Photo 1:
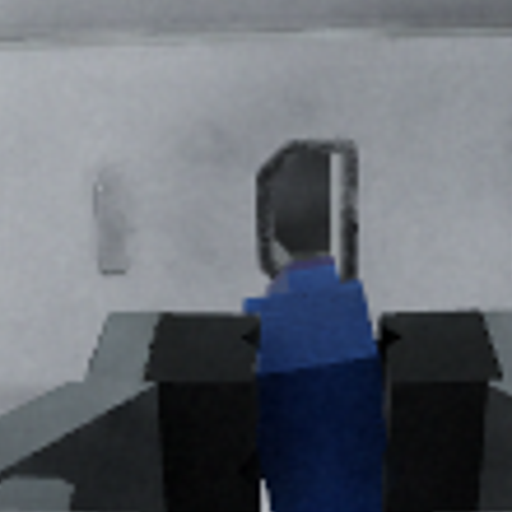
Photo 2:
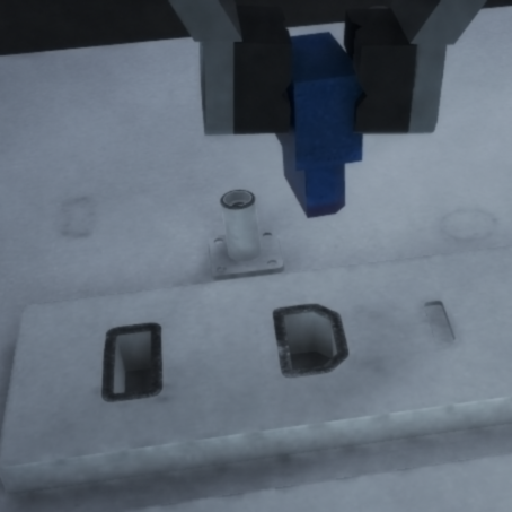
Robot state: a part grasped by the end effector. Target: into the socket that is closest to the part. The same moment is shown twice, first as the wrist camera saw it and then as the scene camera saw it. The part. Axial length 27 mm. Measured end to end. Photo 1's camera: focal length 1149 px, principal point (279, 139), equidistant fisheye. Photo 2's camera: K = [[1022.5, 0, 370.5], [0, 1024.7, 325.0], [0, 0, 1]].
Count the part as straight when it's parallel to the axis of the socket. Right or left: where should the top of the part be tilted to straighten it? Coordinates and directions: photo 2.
left
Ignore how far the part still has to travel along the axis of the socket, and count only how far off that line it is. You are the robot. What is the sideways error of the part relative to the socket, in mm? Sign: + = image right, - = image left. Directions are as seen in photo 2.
+3 mm
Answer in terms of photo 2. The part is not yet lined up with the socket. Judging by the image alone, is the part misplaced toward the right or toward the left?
Toward the right
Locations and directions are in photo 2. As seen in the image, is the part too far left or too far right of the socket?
Too far right
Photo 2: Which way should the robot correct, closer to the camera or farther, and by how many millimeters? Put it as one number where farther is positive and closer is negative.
-2 mm
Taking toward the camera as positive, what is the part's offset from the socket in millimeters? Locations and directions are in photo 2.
-2 mm
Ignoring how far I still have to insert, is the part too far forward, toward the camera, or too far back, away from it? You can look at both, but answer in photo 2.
It's too far back.
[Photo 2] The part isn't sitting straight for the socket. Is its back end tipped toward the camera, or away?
Away
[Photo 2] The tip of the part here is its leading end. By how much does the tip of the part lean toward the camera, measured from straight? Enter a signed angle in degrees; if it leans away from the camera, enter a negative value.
2°
